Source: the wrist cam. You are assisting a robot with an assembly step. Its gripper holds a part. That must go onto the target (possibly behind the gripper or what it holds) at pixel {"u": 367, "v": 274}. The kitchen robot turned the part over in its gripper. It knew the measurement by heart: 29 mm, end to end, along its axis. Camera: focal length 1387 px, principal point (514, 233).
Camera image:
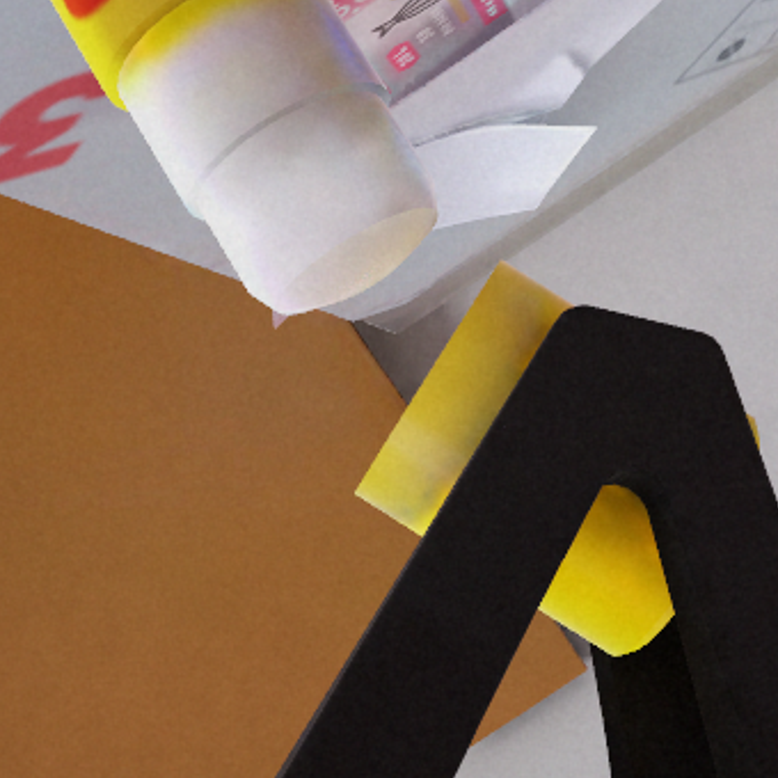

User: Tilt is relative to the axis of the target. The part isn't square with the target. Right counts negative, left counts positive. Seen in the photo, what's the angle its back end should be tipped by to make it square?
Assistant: 26°
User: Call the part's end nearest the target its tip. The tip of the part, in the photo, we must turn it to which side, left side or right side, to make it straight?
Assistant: right
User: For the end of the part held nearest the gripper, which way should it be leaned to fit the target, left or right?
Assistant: left
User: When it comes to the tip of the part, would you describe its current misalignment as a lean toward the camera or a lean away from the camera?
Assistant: Toward
